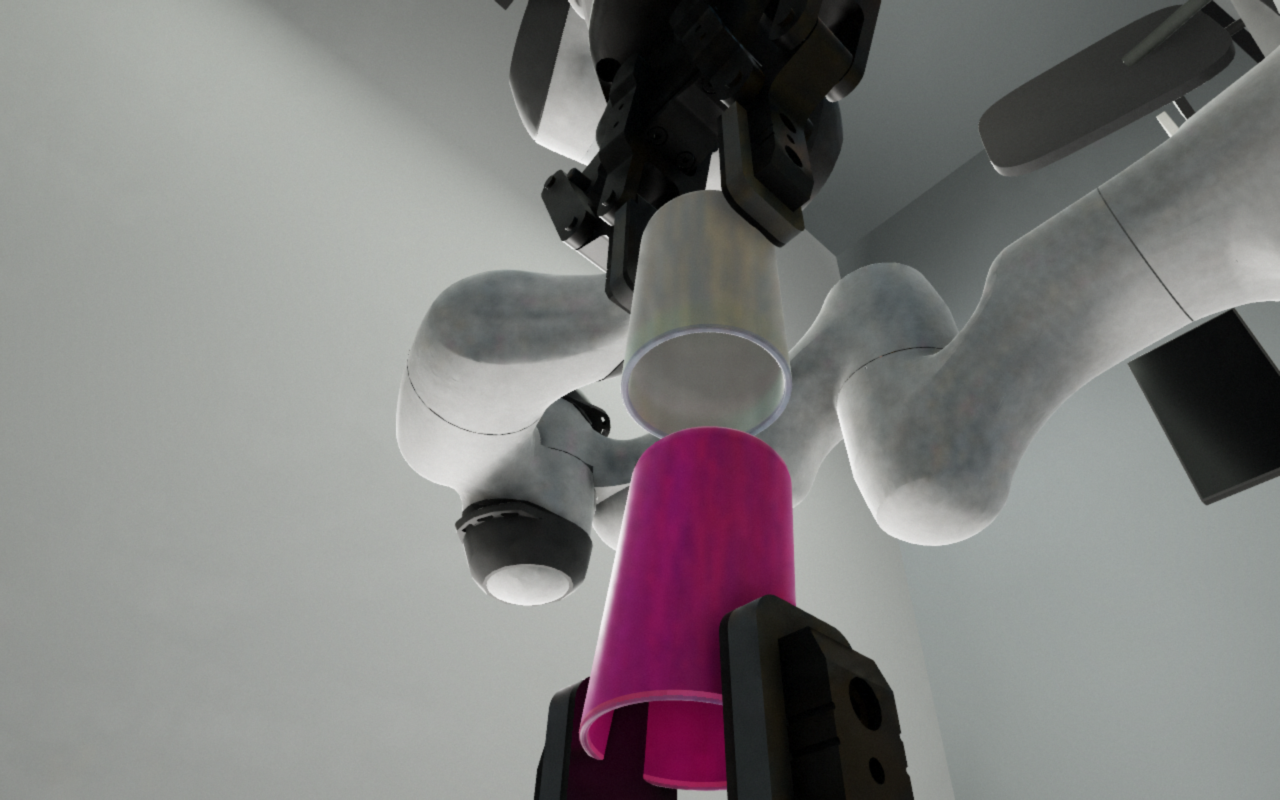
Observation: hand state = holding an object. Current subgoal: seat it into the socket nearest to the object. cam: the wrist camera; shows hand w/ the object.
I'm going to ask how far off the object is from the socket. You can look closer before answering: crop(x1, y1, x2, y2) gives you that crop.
crop(280, 40, 1040, 800)
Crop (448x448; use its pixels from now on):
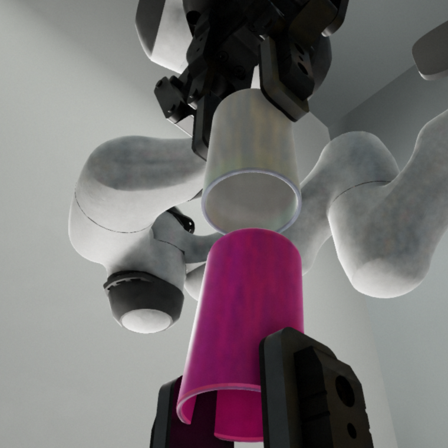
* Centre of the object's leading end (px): (254, 253)
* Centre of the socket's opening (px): (251, 207)
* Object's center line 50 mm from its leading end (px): (250, 405)
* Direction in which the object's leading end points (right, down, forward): [0.08, -0.70, 0.71]
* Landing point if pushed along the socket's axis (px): (252, 204)

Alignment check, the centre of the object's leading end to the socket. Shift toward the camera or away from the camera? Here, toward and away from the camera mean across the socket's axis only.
Away

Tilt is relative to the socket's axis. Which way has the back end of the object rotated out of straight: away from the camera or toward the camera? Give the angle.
Toward the camera, 2°

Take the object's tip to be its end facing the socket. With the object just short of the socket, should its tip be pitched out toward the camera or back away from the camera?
Out toward the camera

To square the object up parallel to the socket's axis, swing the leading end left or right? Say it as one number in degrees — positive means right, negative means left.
-3
